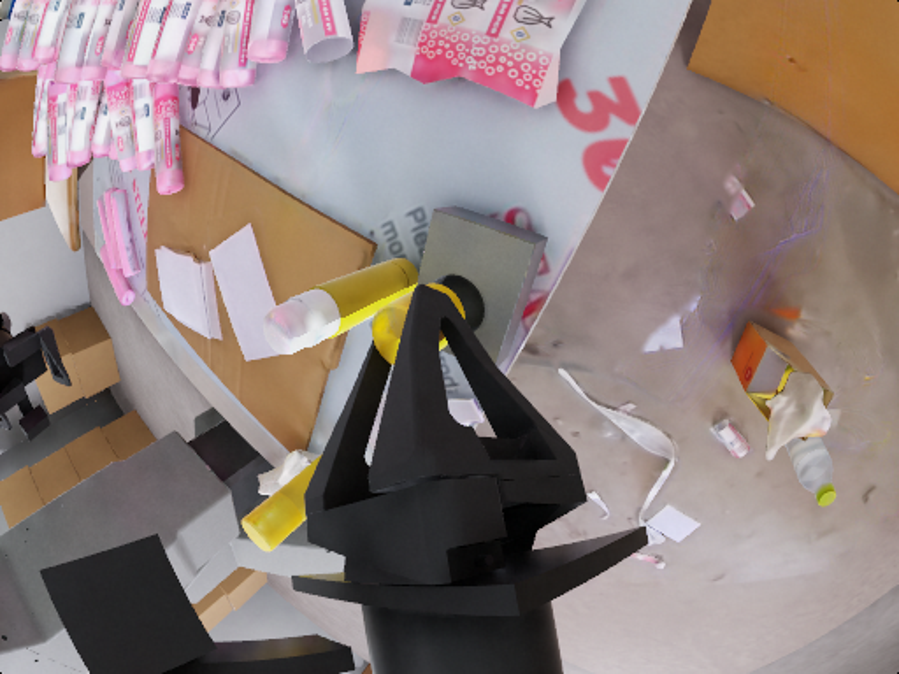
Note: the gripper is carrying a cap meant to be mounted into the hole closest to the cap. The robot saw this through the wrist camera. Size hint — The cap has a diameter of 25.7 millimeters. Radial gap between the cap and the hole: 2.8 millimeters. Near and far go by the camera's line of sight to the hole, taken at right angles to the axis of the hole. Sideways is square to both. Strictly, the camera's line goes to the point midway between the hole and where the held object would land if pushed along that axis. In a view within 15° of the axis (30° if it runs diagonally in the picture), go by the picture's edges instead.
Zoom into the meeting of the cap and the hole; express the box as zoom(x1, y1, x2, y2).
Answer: zoom(370, 200, 550, 380)
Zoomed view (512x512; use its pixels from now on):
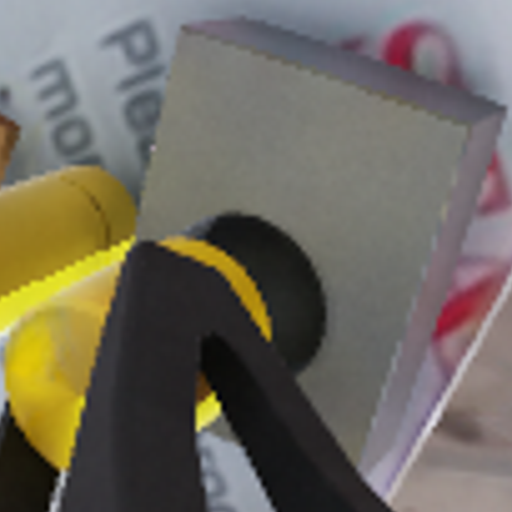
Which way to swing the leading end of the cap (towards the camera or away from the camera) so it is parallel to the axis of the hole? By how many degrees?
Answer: Away, 1°
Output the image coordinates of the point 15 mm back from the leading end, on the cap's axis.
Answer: (136, 358)
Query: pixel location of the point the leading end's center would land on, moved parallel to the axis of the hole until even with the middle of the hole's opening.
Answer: (261, 278)
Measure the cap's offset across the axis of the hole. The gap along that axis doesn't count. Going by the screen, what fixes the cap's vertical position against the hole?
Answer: Bring it lower
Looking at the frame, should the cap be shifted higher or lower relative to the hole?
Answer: Lower
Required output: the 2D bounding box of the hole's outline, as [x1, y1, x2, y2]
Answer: [159, 213, 325, 390]
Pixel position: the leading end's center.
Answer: (189, 323)
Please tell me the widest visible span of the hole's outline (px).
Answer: 186 px
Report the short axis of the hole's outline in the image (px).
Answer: 158 px
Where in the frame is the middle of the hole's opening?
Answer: (239, 303)
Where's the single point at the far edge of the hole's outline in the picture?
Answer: (175, 344)
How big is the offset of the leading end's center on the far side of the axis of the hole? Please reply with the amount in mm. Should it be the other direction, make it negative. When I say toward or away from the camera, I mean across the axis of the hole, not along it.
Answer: -6
